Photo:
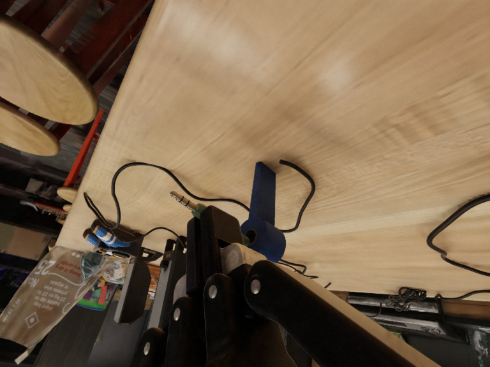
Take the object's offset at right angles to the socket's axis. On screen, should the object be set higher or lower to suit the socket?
higher
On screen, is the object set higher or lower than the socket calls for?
lower
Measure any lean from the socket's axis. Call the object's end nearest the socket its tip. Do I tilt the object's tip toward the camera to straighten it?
No.
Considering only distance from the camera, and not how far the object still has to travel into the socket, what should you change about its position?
Move it farther from the camera
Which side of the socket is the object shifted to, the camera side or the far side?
The camera side, 1.7 mm.
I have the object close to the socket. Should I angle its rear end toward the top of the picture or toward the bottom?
Bottom
